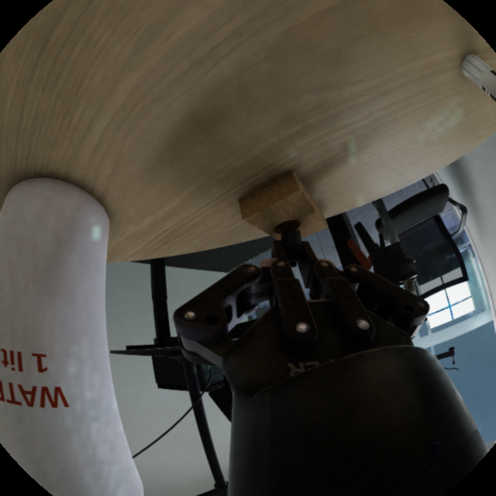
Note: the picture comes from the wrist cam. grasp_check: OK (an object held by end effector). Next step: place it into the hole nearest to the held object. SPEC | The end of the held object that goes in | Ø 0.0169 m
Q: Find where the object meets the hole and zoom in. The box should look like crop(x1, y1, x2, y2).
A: crop(240, 190, 340, 290)
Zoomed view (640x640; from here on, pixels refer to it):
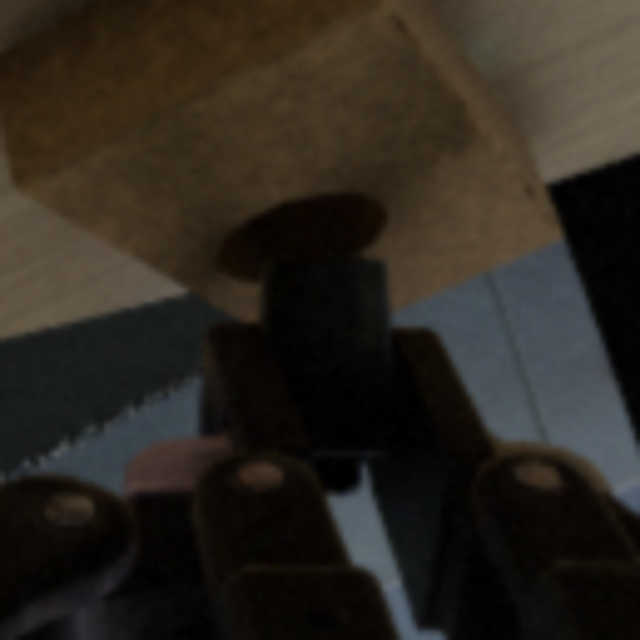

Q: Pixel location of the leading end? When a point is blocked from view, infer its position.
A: (324, 260)

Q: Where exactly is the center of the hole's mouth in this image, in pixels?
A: (302, 240)

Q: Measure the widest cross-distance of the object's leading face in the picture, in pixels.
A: 127

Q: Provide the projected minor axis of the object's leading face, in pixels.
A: 9

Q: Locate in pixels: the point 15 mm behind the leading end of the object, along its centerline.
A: (323, 382)

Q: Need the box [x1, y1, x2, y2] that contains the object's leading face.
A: [261, 256, 388, 264]

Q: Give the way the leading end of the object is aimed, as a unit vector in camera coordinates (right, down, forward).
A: [0.01, -1.00, -0.02]

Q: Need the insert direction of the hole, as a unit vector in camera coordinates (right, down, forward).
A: [-0.19, -0.90, 0.39]

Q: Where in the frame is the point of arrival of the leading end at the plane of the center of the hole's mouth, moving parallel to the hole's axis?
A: (312, 223)

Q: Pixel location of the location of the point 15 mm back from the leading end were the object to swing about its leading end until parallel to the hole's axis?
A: (358, 370)

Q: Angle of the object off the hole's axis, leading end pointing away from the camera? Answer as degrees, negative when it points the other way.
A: -20

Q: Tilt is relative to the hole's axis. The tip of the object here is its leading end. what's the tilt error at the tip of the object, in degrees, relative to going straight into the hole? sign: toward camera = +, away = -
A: +20°

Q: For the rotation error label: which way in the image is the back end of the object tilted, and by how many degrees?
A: Left, 18°

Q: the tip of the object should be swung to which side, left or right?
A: left

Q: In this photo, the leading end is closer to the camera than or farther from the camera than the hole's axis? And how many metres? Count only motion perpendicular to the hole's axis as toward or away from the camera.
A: 0.0036 m closer
